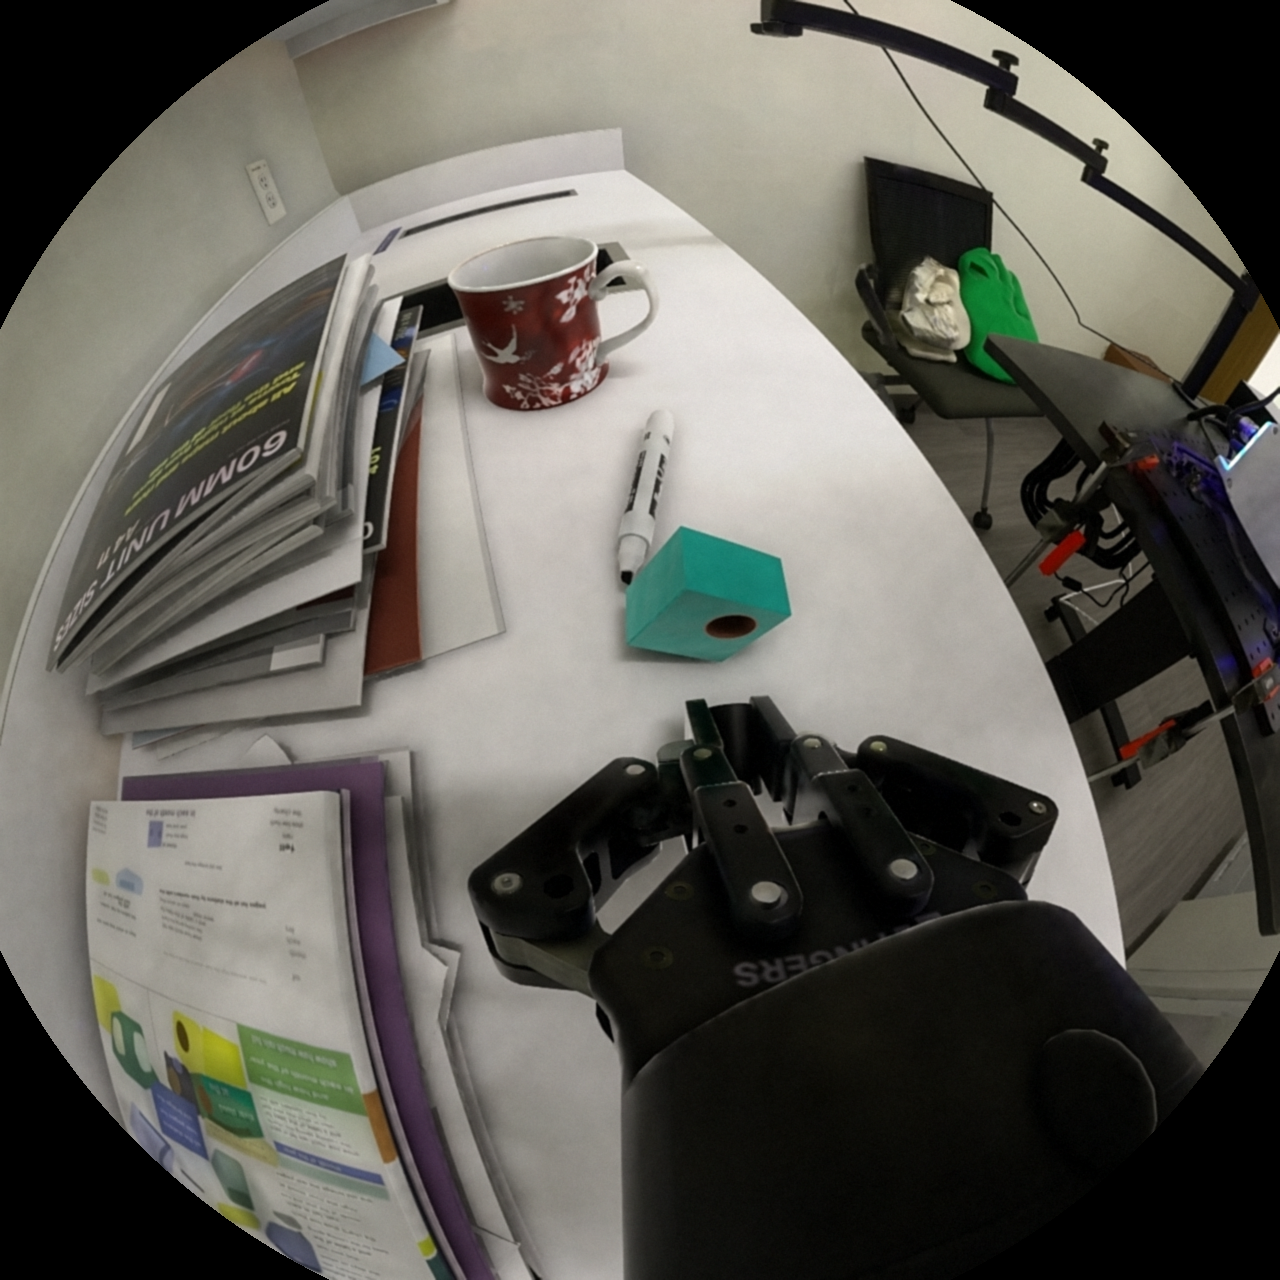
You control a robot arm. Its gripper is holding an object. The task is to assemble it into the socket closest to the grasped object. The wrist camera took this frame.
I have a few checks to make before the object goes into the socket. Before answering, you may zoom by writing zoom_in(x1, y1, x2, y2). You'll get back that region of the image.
zoom_in(550, 600, 800, 850)
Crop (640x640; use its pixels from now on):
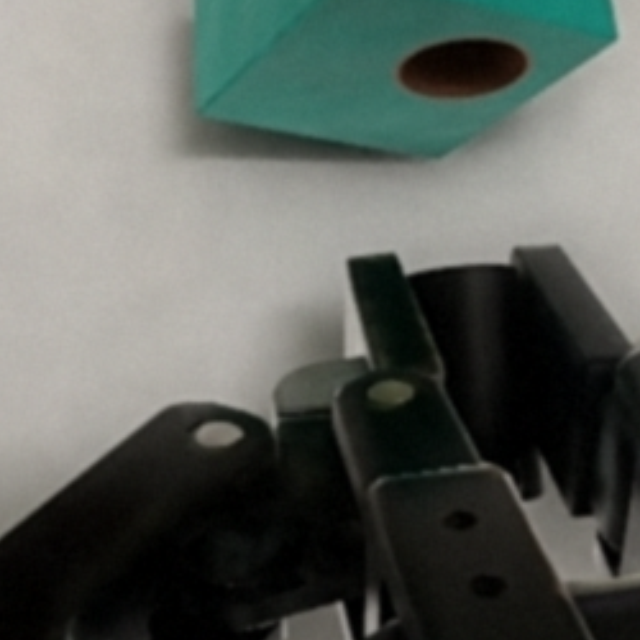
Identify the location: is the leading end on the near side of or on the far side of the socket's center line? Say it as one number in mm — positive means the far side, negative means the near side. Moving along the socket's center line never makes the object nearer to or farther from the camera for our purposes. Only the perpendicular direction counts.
4.5
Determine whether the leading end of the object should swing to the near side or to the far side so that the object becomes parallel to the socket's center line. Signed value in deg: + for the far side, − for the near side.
11
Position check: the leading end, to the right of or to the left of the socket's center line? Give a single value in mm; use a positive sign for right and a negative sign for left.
-3.5
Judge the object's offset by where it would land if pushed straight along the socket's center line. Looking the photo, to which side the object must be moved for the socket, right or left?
Right
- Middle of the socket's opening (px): [463, 69]
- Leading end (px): [459, 271]
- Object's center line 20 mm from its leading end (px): [471, 416]
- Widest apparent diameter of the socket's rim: 129 px
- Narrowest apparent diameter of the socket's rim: 58 px
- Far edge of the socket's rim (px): [465, 97]
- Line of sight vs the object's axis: 83°
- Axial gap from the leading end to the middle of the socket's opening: 28.7 mm
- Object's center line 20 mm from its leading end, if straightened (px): [471, 413]
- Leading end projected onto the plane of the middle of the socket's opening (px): [441, 85]
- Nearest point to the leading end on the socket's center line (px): [483, 259]
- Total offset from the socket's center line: 5.7 mm
